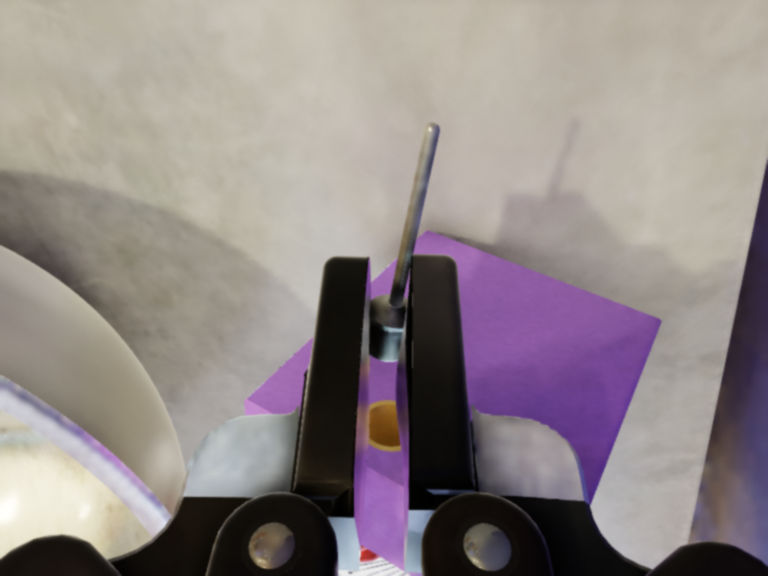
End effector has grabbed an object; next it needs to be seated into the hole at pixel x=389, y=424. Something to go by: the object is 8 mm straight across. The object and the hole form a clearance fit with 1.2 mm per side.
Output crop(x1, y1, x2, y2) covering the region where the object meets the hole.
crop(170, 160, 570, 560)
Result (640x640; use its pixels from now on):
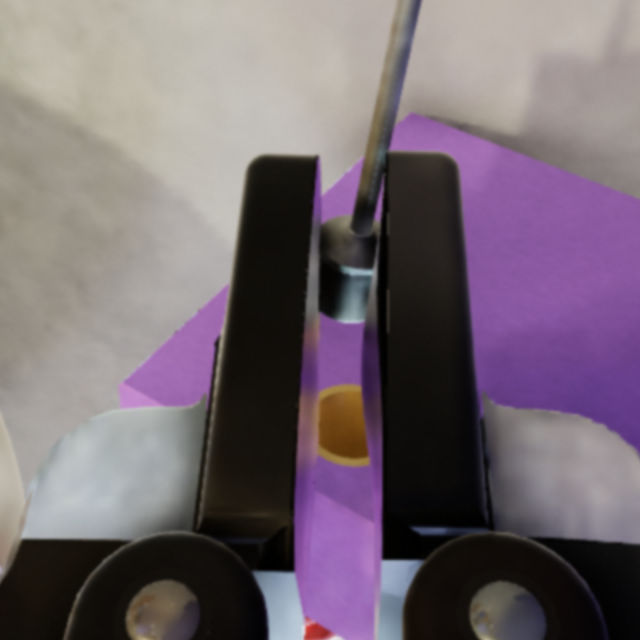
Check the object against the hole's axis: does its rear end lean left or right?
right
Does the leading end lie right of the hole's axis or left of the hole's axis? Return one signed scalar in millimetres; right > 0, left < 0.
-2
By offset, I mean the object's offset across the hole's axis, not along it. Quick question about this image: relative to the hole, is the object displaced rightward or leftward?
It's displaced leftward.
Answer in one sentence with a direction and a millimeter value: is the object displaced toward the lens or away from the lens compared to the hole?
It is displaced 7 mm toward the lens.
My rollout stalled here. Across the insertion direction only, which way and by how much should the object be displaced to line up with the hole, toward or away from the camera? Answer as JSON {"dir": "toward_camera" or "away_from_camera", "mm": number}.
{"dir": "away_from_camera", "mm": 7}
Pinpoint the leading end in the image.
[345, 300]
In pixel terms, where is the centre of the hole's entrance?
[351, 423]
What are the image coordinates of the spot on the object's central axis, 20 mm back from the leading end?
[380, 136]
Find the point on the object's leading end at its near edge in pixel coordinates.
[342, 325]
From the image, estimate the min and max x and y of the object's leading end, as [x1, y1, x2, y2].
[310, 276, 380, 325]
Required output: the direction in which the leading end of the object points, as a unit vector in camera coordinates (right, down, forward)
[-0.15, 0.78, 0.60]
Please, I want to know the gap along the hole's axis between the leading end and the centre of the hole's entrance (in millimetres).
28
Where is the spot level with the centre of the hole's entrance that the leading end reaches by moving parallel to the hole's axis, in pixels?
[327, 471]
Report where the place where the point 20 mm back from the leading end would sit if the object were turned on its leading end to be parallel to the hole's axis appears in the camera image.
[362, 136]
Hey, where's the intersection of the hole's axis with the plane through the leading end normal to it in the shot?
[372, 254]
